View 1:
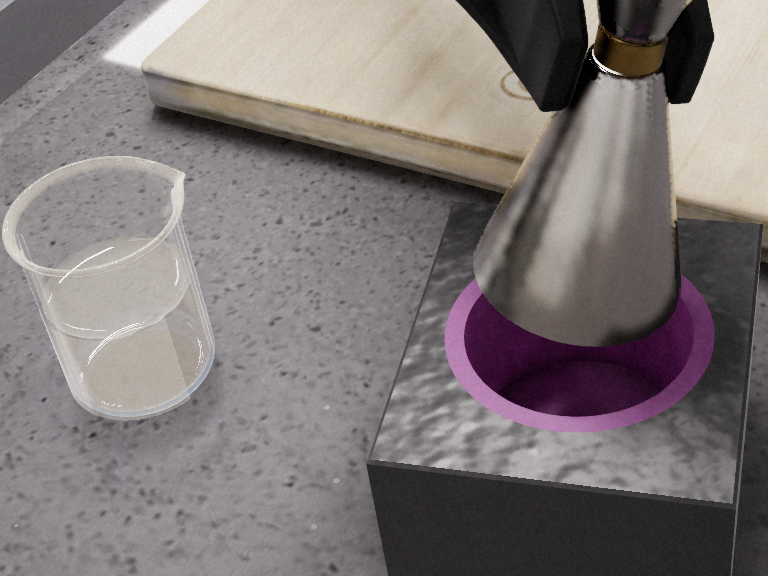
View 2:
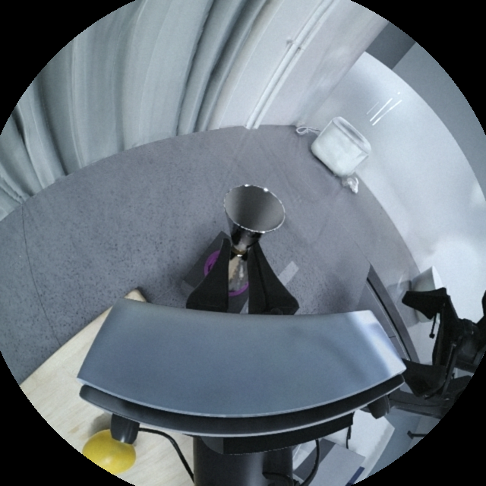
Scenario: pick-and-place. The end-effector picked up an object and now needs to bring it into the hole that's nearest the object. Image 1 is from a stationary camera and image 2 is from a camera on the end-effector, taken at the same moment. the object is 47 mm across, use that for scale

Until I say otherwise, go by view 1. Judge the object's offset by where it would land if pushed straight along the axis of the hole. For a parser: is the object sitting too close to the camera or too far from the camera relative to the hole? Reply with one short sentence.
It is too far from the camera.
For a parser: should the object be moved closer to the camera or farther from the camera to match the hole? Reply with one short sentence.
It should be moved closer to the camera.
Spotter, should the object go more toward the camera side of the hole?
Yes
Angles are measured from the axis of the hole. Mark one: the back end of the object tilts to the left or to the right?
right
